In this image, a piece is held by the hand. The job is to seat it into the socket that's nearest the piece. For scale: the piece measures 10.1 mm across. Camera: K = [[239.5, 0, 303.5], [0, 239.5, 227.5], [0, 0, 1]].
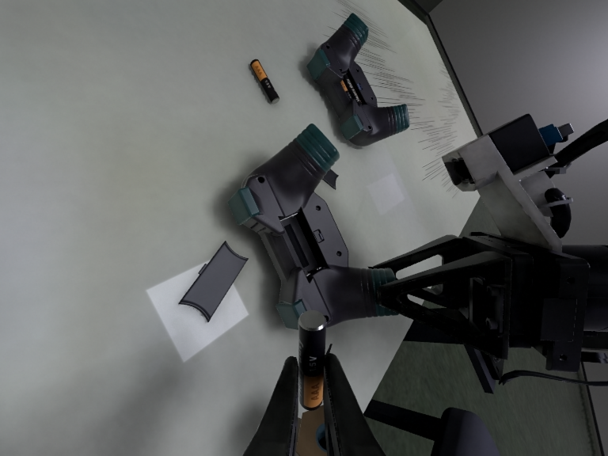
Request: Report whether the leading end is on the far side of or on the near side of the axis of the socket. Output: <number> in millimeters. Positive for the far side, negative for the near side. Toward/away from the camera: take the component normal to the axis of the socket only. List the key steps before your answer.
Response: Leading end at (310,400), socket at (328,437)
Gap along the axis ≈ 34.7 mm
Pushed straight in, it lands at (310,444)
Its miss has a component of 10.0 px to the near side
Scale that way ≈ 2.47 px/mm
Offset = 10.0 / 2.47 = 4.0 mm
Answer: -4.0
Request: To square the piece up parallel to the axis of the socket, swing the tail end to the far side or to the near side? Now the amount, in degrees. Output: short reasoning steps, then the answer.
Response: If it were straight, the piece would be seen about 30° from end-on
It's seen about 32° from end-on
Its tail end leans 32 - 30 = 2° to the far side, so its leading end points to the near side
Answer: Near side, 2 degrees
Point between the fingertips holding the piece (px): (311,366)
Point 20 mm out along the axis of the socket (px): (329,412)
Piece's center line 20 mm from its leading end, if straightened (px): (311,368)
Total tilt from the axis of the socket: 2 degrees
